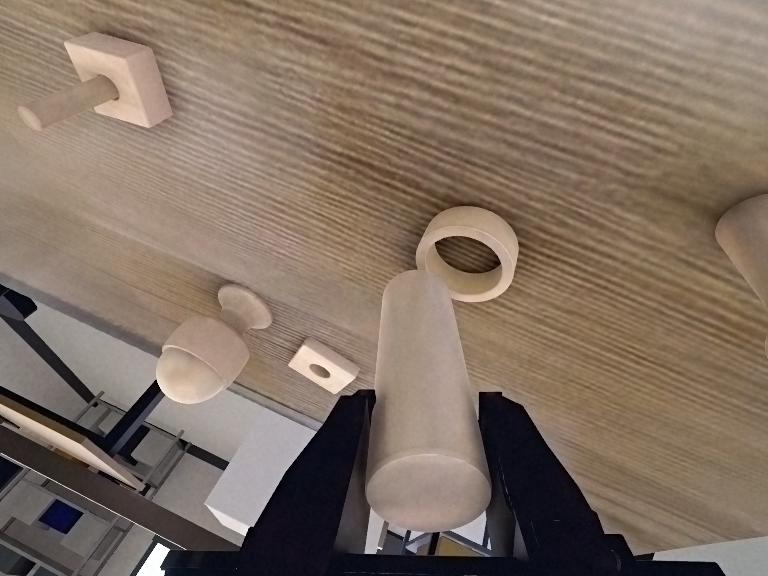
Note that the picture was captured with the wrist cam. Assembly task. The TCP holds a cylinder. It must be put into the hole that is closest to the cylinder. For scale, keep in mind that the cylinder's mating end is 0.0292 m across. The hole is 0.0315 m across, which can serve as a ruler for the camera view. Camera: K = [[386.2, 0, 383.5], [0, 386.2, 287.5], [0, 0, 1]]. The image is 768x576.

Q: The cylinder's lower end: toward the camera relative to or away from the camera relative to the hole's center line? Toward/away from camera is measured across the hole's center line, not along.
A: away

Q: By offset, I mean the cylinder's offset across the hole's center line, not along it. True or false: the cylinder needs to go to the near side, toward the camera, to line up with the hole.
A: True

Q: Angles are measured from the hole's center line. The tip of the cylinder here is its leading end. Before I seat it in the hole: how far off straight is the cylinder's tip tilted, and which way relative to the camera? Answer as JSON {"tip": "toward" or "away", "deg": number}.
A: {"tip": "away", "deg": 22}

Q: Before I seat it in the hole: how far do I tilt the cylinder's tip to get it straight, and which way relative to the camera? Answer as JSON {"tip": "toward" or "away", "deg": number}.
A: {"tip": "toward", "deg": 22}

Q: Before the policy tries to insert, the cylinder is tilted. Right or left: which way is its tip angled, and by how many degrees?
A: Left, 14 degrees

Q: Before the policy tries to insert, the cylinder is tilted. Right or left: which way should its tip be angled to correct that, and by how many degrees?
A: Right, 14 degrees

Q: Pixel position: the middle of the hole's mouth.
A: (462, 267)

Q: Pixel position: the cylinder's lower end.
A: (416, 299)

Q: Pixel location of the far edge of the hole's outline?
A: (451, 292)

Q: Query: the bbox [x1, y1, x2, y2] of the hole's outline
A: [425, 237, 501, 295]

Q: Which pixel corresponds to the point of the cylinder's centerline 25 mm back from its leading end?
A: (418, 333)

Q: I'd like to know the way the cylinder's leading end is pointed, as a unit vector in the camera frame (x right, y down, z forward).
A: [0.04, -0.47, 0.88]

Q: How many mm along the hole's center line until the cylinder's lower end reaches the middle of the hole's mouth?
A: 10.9 mm

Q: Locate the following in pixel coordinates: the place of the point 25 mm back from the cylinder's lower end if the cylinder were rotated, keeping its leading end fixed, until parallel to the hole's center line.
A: (397, 344)

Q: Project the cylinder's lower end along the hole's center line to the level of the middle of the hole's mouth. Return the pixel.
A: (423, 282)

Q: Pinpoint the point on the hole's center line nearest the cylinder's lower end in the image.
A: (456, 285)
